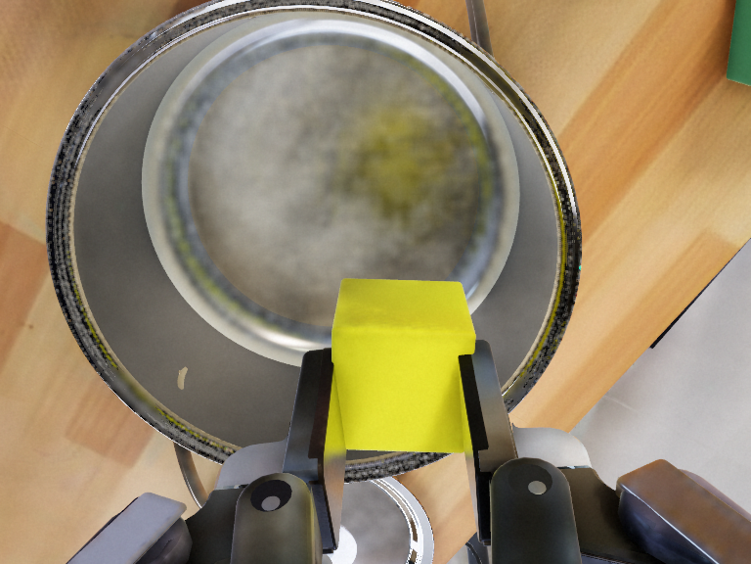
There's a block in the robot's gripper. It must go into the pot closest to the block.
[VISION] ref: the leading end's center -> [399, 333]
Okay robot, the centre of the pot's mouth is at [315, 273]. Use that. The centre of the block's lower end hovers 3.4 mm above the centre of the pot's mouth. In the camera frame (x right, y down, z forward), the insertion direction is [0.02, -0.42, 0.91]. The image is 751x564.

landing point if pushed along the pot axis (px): [399, 326]
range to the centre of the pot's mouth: 16.4 cm
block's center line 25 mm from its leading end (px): [400, 384]
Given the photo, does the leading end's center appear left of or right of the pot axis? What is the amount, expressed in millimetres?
right, 22.1 mm
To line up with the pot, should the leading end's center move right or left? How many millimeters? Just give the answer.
left, 22.1 mm
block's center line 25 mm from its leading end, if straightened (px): [401, 389]
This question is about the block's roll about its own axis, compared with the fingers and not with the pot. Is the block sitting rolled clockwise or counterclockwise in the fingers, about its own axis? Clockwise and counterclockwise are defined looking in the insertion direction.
clockwise
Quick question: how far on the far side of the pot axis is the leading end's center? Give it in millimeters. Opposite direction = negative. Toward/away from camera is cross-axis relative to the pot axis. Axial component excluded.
12.7
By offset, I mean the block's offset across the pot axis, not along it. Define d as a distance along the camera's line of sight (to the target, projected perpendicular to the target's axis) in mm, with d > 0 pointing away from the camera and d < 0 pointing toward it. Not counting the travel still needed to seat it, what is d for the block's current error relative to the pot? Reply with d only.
12.7
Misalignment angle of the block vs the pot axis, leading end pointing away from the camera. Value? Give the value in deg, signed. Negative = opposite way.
3
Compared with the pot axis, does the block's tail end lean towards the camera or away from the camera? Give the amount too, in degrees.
towards, 3°
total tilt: 3°
